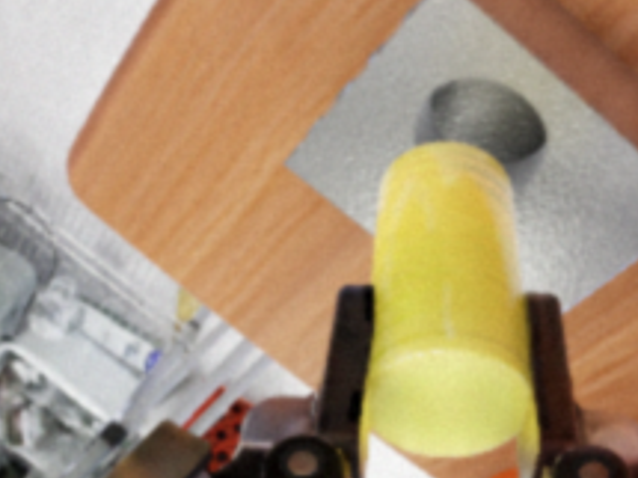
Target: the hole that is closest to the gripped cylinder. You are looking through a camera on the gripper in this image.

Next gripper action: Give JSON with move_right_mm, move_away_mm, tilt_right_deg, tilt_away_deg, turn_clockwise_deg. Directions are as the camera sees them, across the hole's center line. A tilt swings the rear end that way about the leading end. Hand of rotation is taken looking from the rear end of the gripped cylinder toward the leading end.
{"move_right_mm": 1.9, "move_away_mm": -6.5, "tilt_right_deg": -15, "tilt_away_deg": 2, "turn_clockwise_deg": 0}
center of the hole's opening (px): (479, 139)
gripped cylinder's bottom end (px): (445, 195)
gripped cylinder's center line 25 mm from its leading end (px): (446, 271)
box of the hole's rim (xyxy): [414, 77, 547, 197]
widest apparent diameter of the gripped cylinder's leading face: 132 px
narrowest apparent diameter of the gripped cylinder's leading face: 106 px
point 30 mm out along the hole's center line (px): (448, 210)
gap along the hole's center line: 16.8 mm
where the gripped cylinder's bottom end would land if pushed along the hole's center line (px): (462, 157)
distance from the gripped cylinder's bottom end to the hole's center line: 6.7 mm
